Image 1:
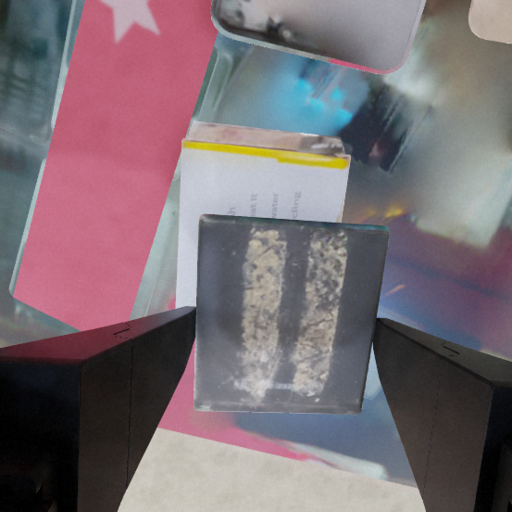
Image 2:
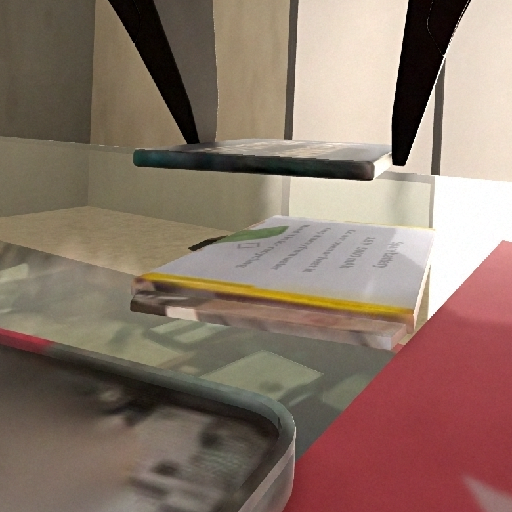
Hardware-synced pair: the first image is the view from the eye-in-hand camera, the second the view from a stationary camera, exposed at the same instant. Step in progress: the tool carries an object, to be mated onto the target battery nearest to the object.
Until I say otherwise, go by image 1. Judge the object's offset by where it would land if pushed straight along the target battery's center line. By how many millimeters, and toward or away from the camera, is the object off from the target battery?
11.4 mm away from the camera.
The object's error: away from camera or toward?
Away from the camera.
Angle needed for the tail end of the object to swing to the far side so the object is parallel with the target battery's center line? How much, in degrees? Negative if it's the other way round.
1
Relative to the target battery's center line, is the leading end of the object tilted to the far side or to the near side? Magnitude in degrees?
1 deg to the far side
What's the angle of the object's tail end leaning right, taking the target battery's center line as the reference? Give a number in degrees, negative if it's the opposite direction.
0
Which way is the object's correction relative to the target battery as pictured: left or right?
Left
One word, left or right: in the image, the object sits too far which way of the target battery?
right
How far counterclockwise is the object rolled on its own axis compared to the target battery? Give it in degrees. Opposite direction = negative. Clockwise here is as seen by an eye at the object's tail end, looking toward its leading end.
1
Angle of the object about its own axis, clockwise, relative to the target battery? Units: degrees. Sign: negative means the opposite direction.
-1
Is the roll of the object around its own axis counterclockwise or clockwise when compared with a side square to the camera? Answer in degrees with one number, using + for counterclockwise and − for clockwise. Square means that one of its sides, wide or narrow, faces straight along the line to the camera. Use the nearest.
-4
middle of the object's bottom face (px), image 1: (287, 317)
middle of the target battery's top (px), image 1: (257, 251)
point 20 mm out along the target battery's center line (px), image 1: (253, 282)
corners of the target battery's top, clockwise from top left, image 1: (178, 139), (352, 156), (324, 344), (173, 335)
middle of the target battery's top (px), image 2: (321, 247)
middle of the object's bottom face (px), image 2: (295, 160)
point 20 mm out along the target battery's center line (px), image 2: (324, 176)
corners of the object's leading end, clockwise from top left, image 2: (129, 167), (251, 149), (405, 156), (373, 181)
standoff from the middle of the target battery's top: 22.8 mm
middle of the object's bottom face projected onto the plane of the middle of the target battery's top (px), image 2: (292, 234)
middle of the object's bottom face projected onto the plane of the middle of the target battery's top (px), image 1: (287, 278)
